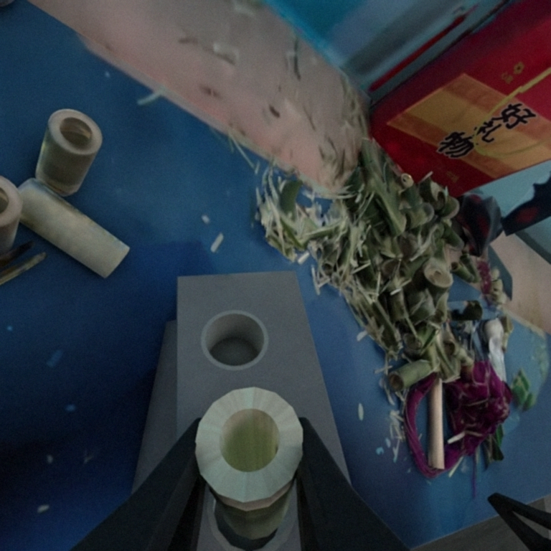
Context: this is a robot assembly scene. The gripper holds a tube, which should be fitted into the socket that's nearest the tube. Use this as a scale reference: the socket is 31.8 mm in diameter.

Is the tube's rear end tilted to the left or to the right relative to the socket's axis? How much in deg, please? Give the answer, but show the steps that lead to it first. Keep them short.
Leading end at x=255, y=497
50 mm back along its center line: x=250, y=456
If it were straight, that would be at x=269, y=473
The difference has a component of 19.2 px to the left
At about 3.64 px/mm, that's 19.2 / 3.64 = 5.3 mm
Its rear end leans asin(5.3 / 50) = 6° that way, so its leading end points to the right
So: left, 6°
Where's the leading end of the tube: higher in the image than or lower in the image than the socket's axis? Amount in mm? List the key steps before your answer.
Leading end at x=255, y=497, socket at x=253, y=501
Gap along the axis ≈ 9.8 mm
Pushed straight in, it lands at x=253, y=500
Its miss has a component of 1.1 px toward the top of the picture
Scale that way ≈ 2.94 px/mm
Offset = 1.1 / 2.94 = 0.4 mm
So: higher, 0.4 mm
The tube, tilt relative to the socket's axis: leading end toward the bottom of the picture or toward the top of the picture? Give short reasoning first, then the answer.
Leading end at x=255, y=497
50 mm back along its center line: x=250, y=456
If it were straight, that would be at x=269, y=473
The difference has a component of 16.9 px toward the top of the picture
At about 4.1 px/mm, that's 16.9 / 4.1 = 4.1 mm
Its rear end leans asin(4.1 / 50) = 5° that way, so its leading end points toward the bottom of the picture
So: down
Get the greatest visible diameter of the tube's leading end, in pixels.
80 px
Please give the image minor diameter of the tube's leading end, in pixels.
66 px
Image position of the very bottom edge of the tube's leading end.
x=253, y=539
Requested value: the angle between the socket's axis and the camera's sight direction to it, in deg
7°
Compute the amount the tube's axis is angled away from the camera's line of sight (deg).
11°
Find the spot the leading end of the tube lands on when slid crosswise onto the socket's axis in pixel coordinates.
x=254, y=498
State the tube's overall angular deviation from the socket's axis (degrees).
8°
